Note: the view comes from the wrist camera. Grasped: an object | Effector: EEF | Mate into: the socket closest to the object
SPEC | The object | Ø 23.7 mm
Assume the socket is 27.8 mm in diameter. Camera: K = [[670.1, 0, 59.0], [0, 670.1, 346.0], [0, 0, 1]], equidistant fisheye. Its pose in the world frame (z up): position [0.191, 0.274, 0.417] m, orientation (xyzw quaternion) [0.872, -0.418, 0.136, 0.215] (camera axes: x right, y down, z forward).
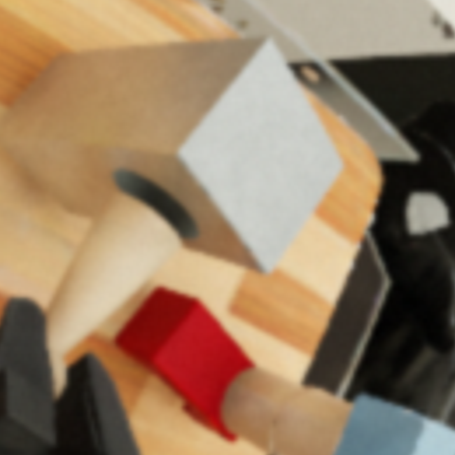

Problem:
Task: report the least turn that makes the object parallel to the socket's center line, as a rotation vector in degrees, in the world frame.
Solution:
[0, 0, -1]
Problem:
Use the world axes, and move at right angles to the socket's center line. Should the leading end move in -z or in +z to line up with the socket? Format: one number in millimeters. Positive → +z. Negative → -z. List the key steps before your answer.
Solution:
Move right ≈ -0.2 mm, along [0.00, -0.88, 0.47]
Move away from the camera ≈ -2.4 mm, along [0.00, -0.47, -0.88]
z: -0.2 × 0.47 + -2.4 × -0.88 = 2.0 mm
So: 2.0
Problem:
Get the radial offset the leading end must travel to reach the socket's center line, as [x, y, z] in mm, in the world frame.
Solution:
[0.0, 1.3, 2.0]
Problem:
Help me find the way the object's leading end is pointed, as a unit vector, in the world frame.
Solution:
[1.00, 0.01, 0.01]
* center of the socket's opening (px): (155, 205)
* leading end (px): (144, 219)
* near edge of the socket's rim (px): (166, 191)
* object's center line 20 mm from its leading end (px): (99, 279)
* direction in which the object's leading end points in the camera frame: [0.61, -0.79, 0.05]
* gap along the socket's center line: 4.3 mm
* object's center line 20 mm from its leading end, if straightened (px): (98, 278)
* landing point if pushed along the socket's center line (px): (154, 207)
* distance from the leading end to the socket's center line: 2.4 mm
